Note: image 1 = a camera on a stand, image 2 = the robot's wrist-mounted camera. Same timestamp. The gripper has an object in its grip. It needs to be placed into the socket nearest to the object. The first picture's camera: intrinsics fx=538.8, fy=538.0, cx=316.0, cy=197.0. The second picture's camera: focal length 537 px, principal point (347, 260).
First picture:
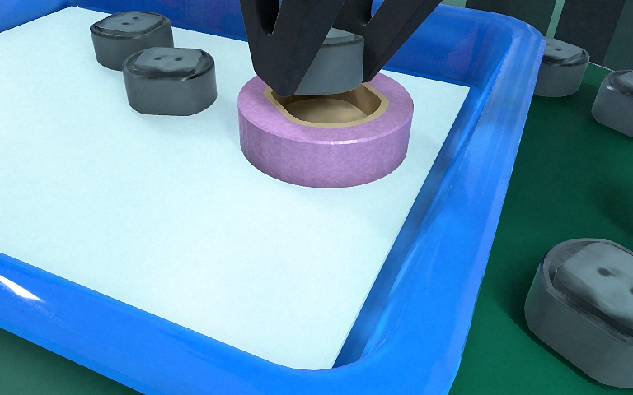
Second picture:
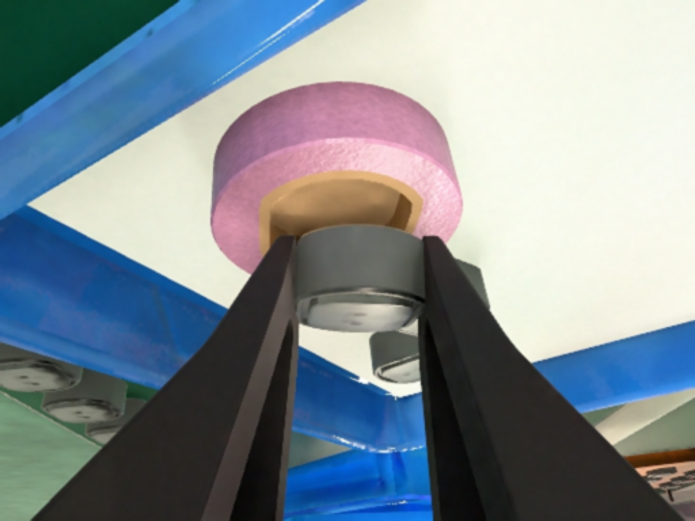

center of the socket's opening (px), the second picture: (338, 230)
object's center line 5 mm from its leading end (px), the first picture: (311, 65)
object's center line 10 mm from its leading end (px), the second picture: (358, 299)
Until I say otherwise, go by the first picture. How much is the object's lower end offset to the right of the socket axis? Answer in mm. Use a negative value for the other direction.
-4.3
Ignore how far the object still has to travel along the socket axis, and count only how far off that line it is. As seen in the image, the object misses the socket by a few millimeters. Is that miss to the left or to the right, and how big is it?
To the left, 4.3 mm
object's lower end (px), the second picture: (358, 251)
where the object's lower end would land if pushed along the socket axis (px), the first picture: (310, 96)
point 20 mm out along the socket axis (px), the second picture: (348, 322)
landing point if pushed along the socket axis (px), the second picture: (356, 235)
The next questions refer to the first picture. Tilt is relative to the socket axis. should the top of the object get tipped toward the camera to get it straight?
yes
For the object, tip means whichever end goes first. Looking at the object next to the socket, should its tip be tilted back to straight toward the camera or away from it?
Its tip should be tilted back away from the camera.
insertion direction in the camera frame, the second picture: [-0.09, -0.85, 0.53]
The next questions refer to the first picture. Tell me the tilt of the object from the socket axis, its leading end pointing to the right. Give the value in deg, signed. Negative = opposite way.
1.4
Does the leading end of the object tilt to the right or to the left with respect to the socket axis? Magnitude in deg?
right, 1.4°
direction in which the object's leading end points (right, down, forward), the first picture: [-0.01, 0.90, 0.43]
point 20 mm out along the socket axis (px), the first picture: (329, 25)
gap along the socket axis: 3.8 mm
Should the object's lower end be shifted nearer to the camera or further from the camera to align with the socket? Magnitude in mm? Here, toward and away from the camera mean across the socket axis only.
further, 0.3 mm
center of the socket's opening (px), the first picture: (325, 96)
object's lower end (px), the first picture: (310, 83)
